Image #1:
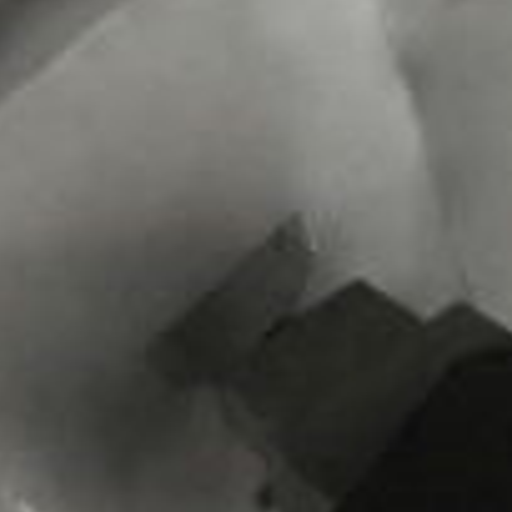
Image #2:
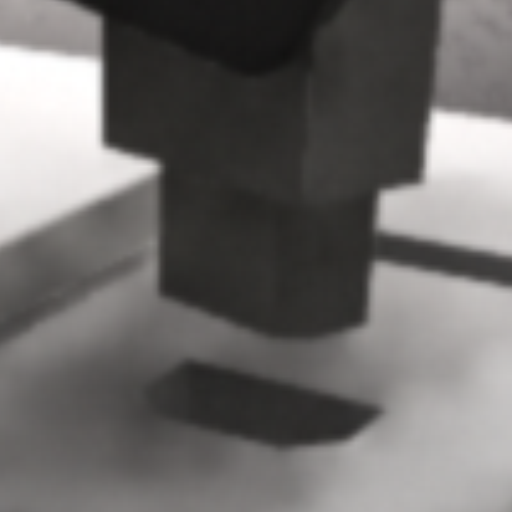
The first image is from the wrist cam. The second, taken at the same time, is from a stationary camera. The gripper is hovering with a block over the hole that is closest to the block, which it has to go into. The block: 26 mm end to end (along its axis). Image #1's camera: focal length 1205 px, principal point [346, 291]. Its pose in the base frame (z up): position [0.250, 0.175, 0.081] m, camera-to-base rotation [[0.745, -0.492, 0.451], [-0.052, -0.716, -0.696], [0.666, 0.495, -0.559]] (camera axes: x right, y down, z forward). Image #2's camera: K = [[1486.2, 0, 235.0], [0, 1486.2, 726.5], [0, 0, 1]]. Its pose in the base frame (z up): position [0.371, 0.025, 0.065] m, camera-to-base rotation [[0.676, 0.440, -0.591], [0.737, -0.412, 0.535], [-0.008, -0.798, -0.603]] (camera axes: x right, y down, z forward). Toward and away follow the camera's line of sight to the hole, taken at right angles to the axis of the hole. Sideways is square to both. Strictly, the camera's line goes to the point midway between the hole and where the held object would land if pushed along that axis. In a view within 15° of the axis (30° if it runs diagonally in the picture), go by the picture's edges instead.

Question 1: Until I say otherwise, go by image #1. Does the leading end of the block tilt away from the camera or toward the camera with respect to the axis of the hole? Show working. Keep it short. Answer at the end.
Leading end at [293, 357]
10 mm back along its center line: [370, 416]
If it were straight, that would be at [372, 421]
The difference has a component of 4.8 px toward the camera
At about 6.02 px/mm, that's 4.8 / 6.02 = 0.8 mm
Its tail end leans asin(0.8 / 10) = 5° that way, so its leading end points away from the camera
Answer: away
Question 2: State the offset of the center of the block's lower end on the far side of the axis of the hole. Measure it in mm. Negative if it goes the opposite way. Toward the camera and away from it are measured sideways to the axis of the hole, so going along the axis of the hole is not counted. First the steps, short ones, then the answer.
Image #1: leading end at [293, 357], hole at [240, 312]
Image #2: leading end at [252, 305], hole at [251, 405]
Let g be the gap along the axis, d the offset away from image #1's camera, and s the offset downward in image #1
s ≈ 0.1 mm
In image #1 it looks 6.1 mm out along the axis: 0.8 g + 0.61 d = 6.1
In image #2 it looks 7.4 mm out along the axis: 0.91 g - 0.4 d + 0.14 s = 7.4
Solving: g = 7.9 mm, d = -0.4 mm
Answer: -0.4
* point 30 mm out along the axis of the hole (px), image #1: [481, 510]
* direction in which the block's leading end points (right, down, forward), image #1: [-0.65, -0.44, 0.62]
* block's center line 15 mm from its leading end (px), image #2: [262, 93]
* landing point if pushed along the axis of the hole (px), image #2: [252, 402]
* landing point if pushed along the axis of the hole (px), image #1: [237, 311]
